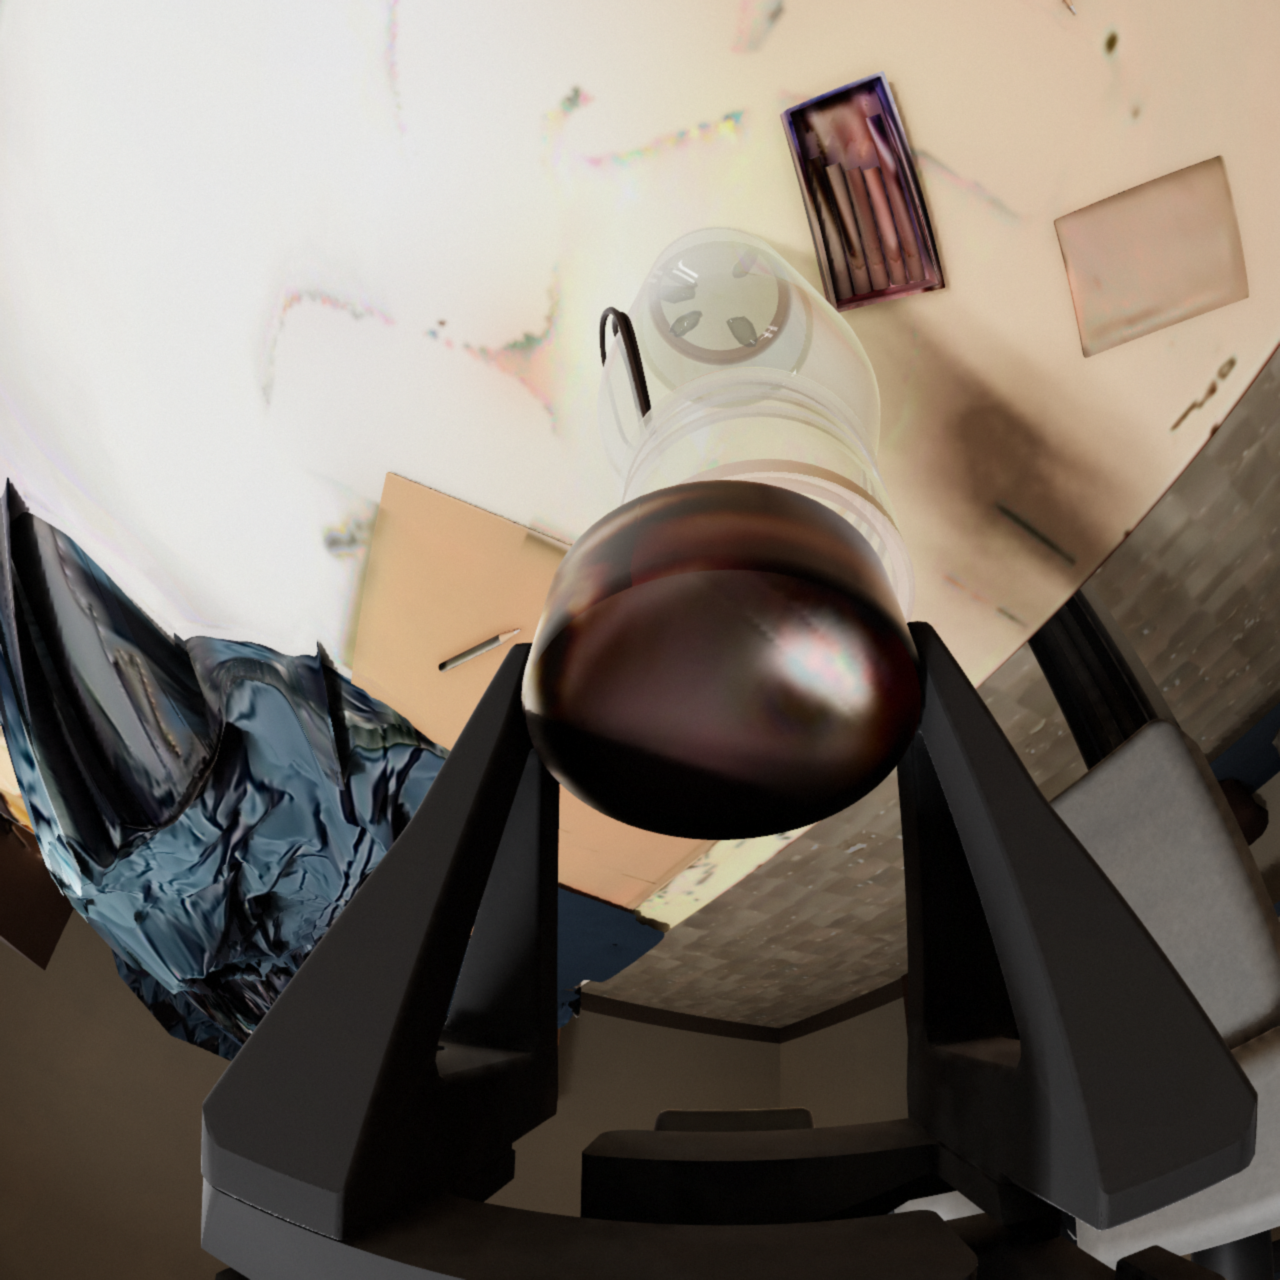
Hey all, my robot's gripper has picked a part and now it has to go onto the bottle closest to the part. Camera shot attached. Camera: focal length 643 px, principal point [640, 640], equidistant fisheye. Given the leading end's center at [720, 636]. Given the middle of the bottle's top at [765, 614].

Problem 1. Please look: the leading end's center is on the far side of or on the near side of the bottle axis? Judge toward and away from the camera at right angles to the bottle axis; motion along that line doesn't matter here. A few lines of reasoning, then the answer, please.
Leading end at [720, 636], bottle at [765, 614]
Gap along the axis ≈ 0.4 mm
Pushed straight on, it lands at [720, 634]
Its miss has a component of 17.5 px to the far side
Scale that way ≈ 5.11 px/mm
Offset = 17.5 / 5.11 = 3.4 mm
Answer: far side
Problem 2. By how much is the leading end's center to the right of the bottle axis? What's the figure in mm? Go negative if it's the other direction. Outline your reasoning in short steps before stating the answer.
Leading end at [720, 636], bottle at [765, 614]
Gap along the axis ≈ 0.4 mm
Pushed straight on, it lands at [720, 634]
Its miss has a component of 46.3 px left
Scale that way ≈ 6.59 px/mm
Offset = 46.3 / 6.59 = 7.0 mm
Answer: -7.0
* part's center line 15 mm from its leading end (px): [723, 707]
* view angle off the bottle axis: 39°
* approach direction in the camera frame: [0.08, -0.65, 0.75]
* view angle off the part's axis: 40°
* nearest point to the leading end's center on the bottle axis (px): [765, 615]
